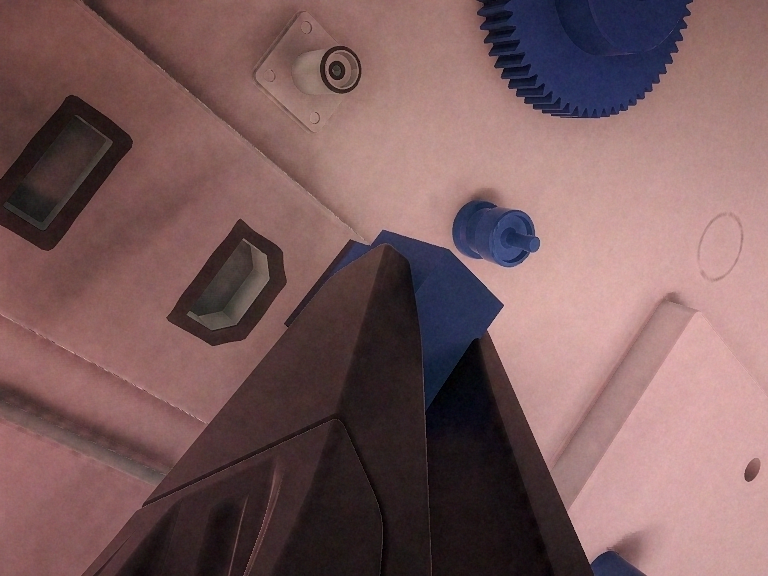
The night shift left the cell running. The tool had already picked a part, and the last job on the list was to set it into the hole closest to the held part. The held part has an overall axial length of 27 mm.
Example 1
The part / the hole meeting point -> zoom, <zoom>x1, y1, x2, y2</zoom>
<zoom>130, 40, 540, 450</zoom>
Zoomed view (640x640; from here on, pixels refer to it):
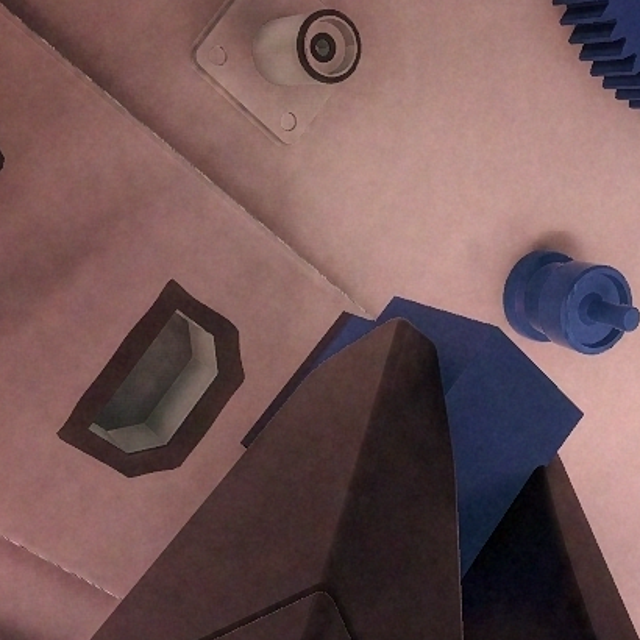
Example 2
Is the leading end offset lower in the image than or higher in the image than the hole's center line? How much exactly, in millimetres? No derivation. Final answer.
Higher, 6.2 mm
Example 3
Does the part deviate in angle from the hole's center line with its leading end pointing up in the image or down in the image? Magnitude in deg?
Down, 1°
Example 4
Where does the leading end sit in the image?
(319, 399)
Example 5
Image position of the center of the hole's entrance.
(164, 390)
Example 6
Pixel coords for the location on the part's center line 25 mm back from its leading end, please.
(452, 469)
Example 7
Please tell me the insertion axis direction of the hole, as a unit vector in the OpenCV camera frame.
[-0.48, -0.23, 0.85]
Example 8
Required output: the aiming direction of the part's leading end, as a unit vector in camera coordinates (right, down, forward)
[-0.49, -0.21, 0.85]
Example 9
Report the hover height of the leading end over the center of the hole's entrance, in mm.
33.1 mm
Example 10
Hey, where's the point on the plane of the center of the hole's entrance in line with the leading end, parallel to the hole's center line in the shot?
(211, 336)
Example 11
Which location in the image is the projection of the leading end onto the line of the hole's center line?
(260, 468)
